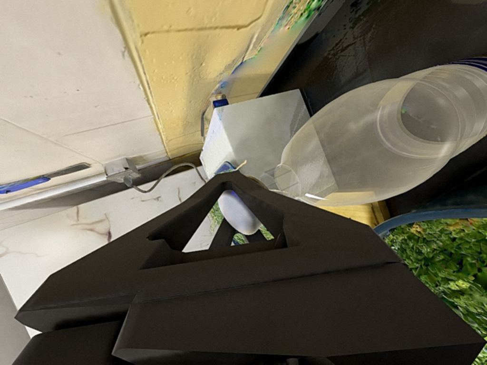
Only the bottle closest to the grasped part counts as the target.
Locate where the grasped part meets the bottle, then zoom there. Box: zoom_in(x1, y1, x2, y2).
zoom_in(200, 150, 300, 250)
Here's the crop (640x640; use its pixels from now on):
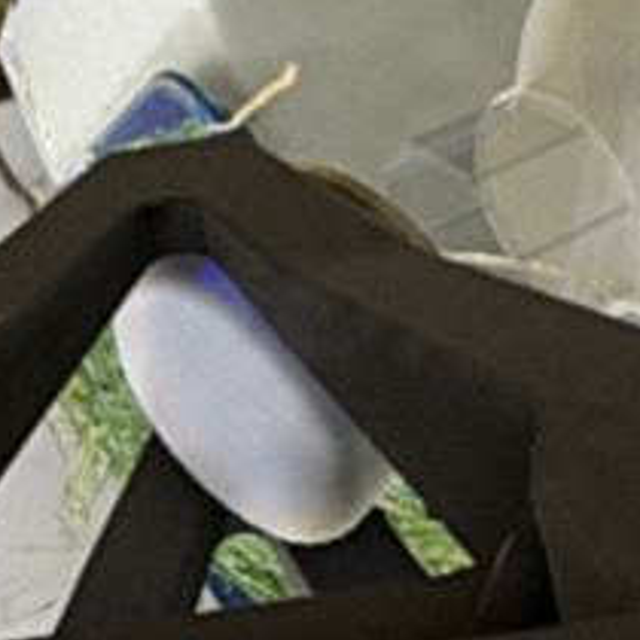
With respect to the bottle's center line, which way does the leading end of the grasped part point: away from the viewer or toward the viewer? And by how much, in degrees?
Away, 14°
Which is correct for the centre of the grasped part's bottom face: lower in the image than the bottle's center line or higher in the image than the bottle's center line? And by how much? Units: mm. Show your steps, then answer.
Leading end at (345, 307), bottle at (447, 256)
Gap along the axis ≈ 12.7 mm
Pushed straight on, it lands at (448, 258)
Its miss has a component of 2.4 px toward the bottom of the picture
Scale that way ≈ 9.69 px/mm
Offset = 2.4 / 9.69 = 0.2 mm
Final answer: Lower, 0.2 mm
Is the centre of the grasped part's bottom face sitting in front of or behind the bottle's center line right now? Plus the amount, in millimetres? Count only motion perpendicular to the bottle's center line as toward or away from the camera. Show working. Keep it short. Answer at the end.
Leading end at (345, 307), bottle at (447, 256)
Gap along the axis ≈ 12.7 mm
Pushed straight on, it lands at (448, 258)
Its miss has a component of 0.3 px toward the viewer
Scale that way ≈ 4.5 px/mm
Offset = 0.3 / 4.5 = 0.1 mm
Final answer: In front, 0.1 mm
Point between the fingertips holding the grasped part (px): (203, 291)
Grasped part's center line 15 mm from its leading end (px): (244, 396)
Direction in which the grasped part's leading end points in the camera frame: [0.66, -0.48, 0.58]
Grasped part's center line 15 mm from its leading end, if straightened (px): (212, 371)
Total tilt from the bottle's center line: 19°
